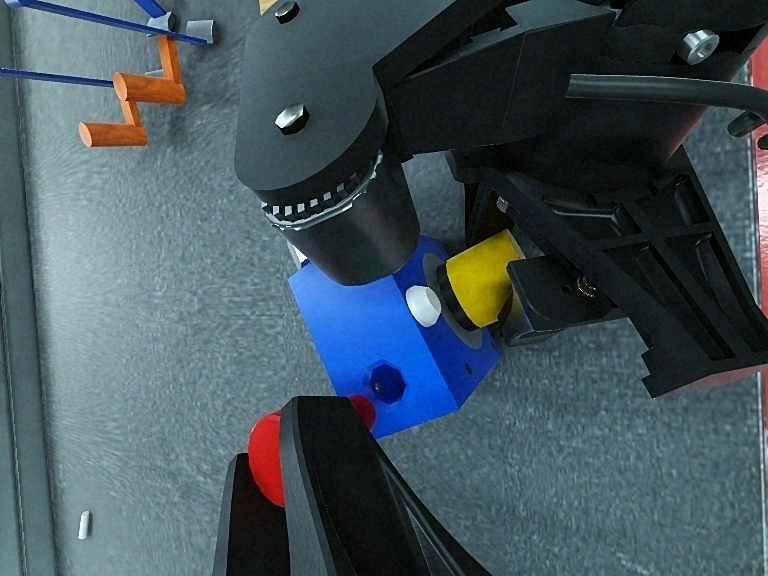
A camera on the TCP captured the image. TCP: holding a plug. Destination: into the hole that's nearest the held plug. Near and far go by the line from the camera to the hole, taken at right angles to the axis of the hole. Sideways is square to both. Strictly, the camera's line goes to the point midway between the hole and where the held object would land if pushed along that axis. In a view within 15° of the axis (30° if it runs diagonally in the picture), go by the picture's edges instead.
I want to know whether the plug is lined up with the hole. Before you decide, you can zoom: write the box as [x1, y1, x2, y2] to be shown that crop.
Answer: [210, 290, 450, 530]
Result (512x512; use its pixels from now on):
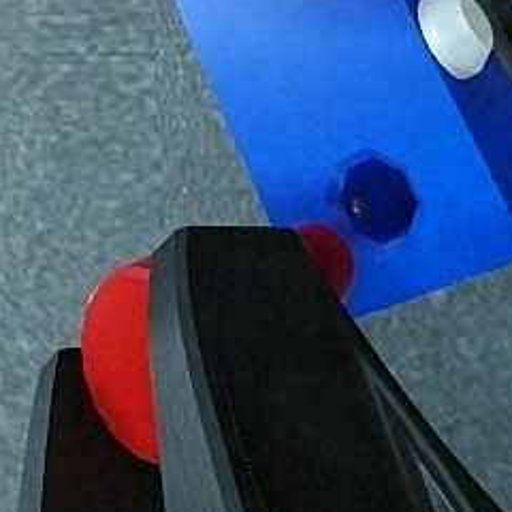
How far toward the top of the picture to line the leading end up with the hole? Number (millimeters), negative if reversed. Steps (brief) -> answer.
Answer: Leading end at (327,258), hole at (372,204)
Gap along the axis ≈ 17.7 mm
Pushed straight in, it lands at (373,227)
Its miss has a component of 19.7 px toward the bottom of the picture
Scale that way ≈ 5.02 px/mm
Offset = 19.7 / 5.02 = 3.9 mm
Final answer: 3.9
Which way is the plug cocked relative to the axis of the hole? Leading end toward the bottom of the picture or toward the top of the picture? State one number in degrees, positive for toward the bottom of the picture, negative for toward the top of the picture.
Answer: 2
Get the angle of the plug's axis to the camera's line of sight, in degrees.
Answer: 40°
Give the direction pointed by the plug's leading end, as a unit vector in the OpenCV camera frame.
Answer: [0.51, -0.02, 0.86]
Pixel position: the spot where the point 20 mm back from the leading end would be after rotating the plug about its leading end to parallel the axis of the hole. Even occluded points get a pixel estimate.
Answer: (260,303)
